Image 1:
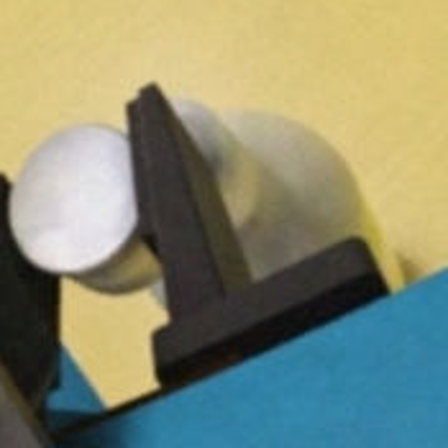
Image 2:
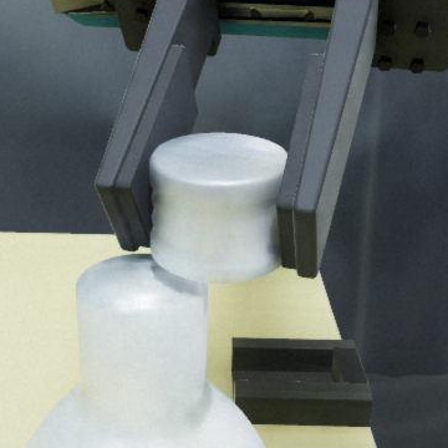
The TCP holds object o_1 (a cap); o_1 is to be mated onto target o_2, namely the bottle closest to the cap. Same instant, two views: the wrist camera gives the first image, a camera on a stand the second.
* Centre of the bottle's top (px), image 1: x=167, y=157
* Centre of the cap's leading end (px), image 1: x=124, y=227
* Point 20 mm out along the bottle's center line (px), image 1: x=130, y=124
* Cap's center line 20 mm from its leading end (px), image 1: x=79, y=198
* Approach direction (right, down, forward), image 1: [0.36, 0.31, 0.88]
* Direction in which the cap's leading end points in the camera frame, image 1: [0.37, 0.33, 0.87]
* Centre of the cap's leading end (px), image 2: x=218, y=252
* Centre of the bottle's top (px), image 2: x=142, y=283
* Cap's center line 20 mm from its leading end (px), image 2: x=220, y=164
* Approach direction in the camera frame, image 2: [-0.01, 0.94, 0.33]
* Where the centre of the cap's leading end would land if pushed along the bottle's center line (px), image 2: x=218, y=267
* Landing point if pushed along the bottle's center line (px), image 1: x=131, y=231
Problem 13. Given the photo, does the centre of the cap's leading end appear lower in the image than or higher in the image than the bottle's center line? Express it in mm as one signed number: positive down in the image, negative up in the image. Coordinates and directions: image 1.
+15.3
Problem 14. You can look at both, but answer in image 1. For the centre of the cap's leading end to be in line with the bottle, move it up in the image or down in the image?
Up
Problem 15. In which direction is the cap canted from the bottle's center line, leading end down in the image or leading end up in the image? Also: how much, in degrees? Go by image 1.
Down, 1 degree
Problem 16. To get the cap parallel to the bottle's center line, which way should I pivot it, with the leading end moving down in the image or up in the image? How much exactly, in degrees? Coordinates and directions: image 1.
Up, 1 degree
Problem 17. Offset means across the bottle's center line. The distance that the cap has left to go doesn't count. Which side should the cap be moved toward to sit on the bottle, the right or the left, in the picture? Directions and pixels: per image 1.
right
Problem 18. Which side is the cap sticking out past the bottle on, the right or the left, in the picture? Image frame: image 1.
left
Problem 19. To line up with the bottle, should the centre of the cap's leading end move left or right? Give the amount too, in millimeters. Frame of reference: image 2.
Left, 15.9 mm
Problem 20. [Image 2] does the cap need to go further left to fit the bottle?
yes
